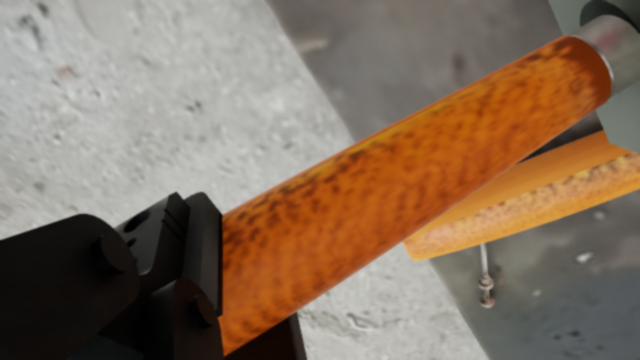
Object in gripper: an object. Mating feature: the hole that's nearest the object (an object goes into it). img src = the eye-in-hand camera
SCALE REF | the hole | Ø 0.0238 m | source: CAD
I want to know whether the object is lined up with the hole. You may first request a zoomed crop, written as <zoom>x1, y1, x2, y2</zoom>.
<zoom>320, 0, 640, 320</zoom>
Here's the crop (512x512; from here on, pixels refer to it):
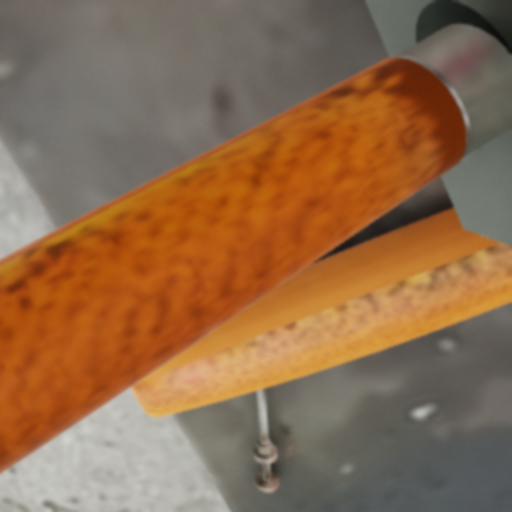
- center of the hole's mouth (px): (466, 67)
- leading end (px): (485, 73)
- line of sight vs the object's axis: 57°
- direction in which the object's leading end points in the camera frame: [0.86, -0.51, -0.04]
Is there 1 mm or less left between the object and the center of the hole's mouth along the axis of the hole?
no
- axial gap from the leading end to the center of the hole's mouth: 5.4 mm
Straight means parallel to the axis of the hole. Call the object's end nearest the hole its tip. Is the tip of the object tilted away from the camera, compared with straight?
Yes
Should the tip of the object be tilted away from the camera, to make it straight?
No
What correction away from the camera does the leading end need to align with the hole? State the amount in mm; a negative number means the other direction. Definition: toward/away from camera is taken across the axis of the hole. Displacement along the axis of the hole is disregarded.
13.2
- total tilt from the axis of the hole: 5°
